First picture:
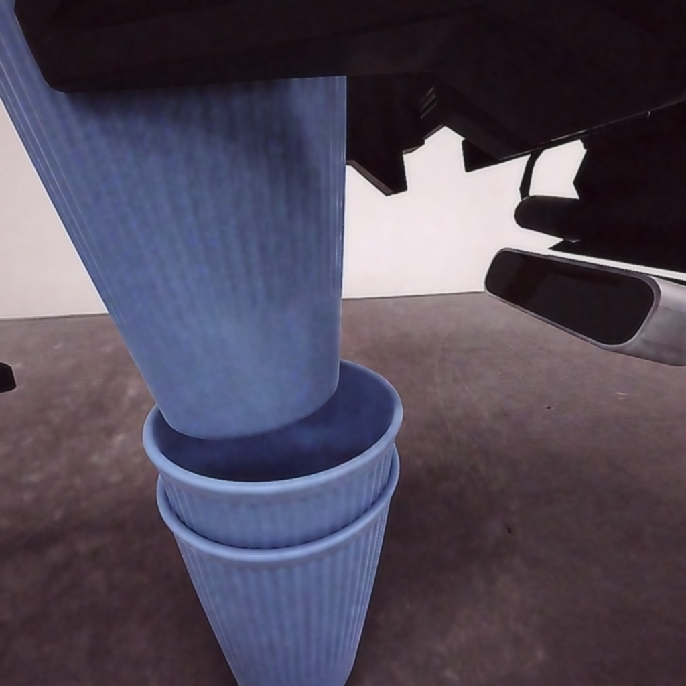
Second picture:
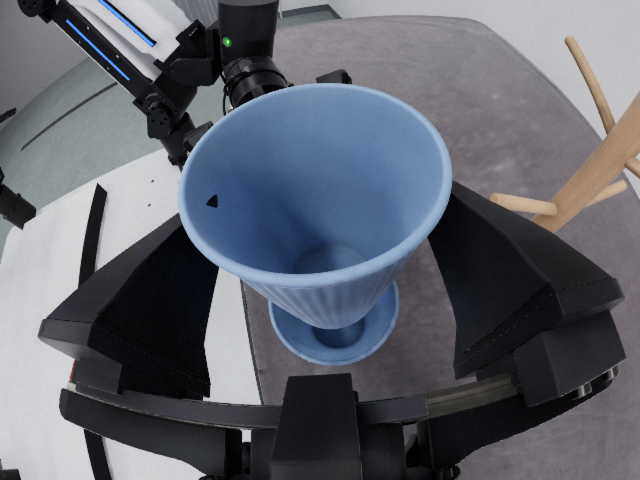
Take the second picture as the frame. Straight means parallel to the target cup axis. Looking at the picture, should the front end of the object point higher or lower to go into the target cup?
higher
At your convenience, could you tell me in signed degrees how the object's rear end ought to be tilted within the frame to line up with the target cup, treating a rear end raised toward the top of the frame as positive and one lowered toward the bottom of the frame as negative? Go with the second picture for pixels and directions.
-6°
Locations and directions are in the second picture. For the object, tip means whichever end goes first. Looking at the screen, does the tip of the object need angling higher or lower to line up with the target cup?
Higher
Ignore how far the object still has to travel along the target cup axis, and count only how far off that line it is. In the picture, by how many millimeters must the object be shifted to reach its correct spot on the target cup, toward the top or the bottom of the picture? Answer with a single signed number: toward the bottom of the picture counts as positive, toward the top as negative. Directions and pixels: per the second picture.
+8 mm
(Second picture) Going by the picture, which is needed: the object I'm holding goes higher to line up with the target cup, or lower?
lower
